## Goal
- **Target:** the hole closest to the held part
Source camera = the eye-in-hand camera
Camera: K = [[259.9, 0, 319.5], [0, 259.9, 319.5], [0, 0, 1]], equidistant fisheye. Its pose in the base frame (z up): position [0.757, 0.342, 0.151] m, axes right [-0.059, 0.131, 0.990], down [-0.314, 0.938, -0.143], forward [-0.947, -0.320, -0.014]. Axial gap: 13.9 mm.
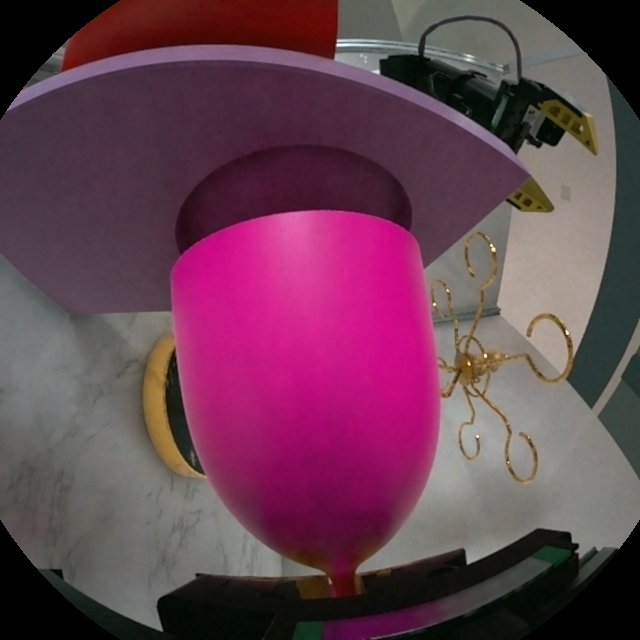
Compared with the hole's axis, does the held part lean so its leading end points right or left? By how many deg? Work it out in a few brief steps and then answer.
Leading end at (296, 279)
50 mm back along its center line: (317, 427)
If it were straight, that would be at (315, 431)
The difference has a component of 2.9 px right
At about 3.22 px/mm, that's 2.9 / 3.22 = 0.9 mm
Its tail end leans asin(0.9 / 50) = 1° that way, so its leading end points left
Final answer: Left, 1 degree
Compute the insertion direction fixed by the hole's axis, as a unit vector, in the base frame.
[0.00, -1.00, 0.00]
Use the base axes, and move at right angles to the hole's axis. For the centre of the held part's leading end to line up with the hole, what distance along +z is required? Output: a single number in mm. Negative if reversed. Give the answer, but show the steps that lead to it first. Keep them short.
Move right ≈ 1.0 mm, along [-0.08, 0.00, 1.00]
Move farther from the camera ≈ -0.5 mm, along [-1.00, 0.00, -0.08]
z: 1.0 × 1.0 + -0.5 × -0.08 = 1.0 mm
Final answer: 1.0
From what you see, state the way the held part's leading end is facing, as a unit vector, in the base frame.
[0.15, -0.99, -0.01]
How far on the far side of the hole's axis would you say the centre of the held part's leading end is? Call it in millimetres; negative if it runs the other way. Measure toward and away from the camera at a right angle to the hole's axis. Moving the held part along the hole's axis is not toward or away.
0.5
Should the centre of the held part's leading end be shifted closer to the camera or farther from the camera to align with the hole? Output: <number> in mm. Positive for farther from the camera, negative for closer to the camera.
-0.5
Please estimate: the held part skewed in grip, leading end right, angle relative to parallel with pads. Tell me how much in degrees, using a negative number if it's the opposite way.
0
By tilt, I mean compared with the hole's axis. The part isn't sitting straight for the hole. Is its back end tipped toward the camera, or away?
Away
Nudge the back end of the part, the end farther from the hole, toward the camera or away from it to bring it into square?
Toward the camera
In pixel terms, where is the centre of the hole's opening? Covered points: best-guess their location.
(295, 245)
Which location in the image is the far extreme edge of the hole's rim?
(300, 294)
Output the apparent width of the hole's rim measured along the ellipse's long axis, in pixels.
238 px
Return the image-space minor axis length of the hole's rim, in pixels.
149 px
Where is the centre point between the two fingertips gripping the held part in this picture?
(343, 585)
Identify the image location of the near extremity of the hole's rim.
(287, 144)
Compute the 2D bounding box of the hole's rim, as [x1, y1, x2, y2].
[175, 144, 411, 296]
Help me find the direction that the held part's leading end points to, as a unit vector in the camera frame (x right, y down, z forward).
[-0.14, -0.98, 0.17]
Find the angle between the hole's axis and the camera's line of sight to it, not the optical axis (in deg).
54 degrees
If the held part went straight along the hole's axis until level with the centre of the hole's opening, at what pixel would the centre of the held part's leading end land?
(293, 246)
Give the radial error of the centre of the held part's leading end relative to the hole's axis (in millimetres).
1.1 mm
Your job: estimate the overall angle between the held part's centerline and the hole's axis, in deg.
9 degrees
